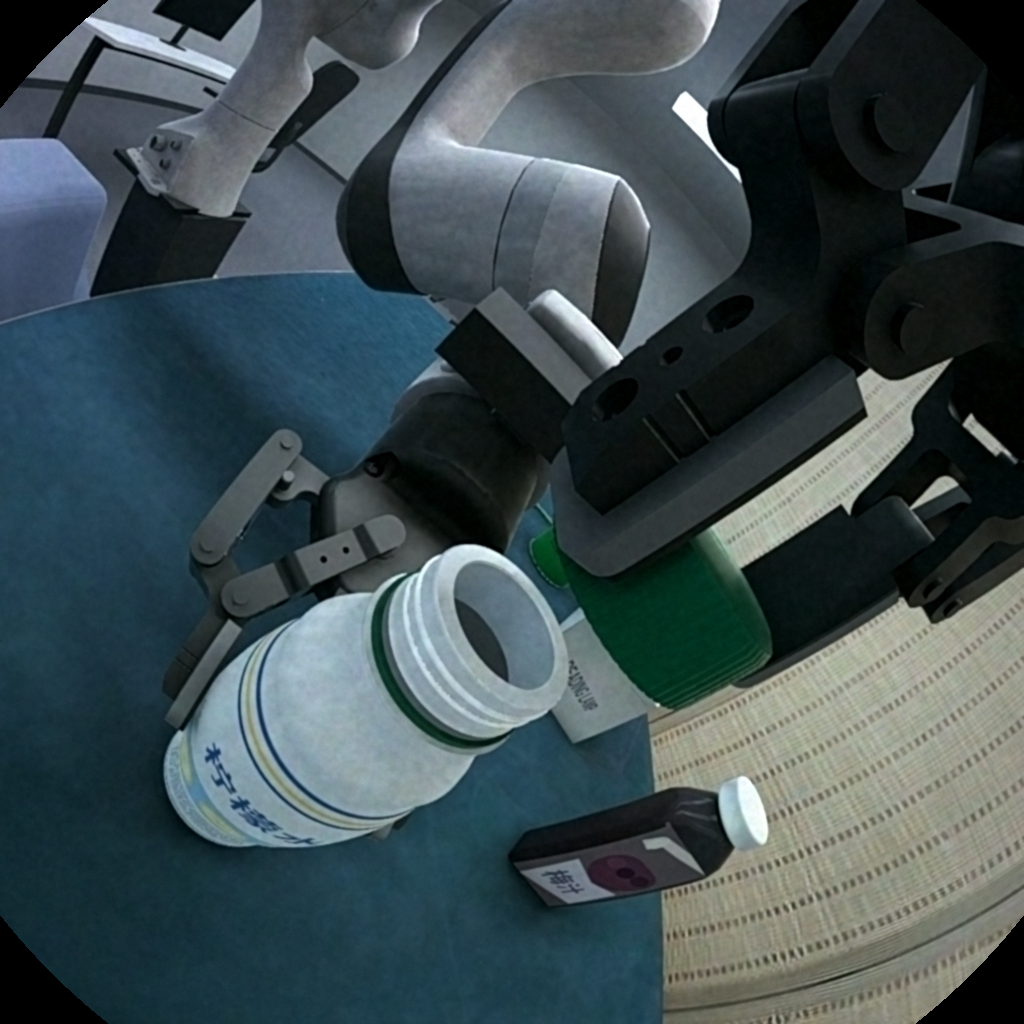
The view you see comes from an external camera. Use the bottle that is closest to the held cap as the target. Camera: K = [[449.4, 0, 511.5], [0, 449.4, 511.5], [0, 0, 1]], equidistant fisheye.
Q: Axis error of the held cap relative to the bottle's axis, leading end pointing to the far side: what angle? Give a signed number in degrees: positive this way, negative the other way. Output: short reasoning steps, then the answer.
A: Leading end at (631, 599)
10 mm back along its center line: (679, 568)
If it were straight, that would be at (679, 568)
The difference has a component of 0.1 px to the far side
At about 1.16 px/mm, that's 0.1 / 1.16 = 0.1 mm
Its tail end leans asin(0.1 / 10) = 1° that way, so its leading end points to the near side
Answer: -1
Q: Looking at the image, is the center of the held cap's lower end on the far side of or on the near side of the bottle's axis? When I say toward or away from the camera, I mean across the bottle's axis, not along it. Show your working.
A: Leading end at (631, 599), bottle at (509, 622)
Gap along the axis ≈ 19.5 mm
Pushed straight on, it lands at (546, 650)
Its miss has a component of 16.9 px to the far side
Scale that way ≈ 2.82 px/mm
Offset = 16.9 / 2.82 = 6.0 mm
Answer: far side
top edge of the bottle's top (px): (462, 542)
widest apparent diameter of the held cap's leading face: 242 px
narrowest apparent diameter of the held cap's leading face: 78 px
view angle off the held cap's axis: 72°
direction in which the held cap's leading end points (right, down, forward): [-0.72, 0.56, 0.40]
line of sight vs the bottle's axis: 58°
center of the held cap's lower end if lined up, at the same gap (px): (596, 566)
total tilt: 0°
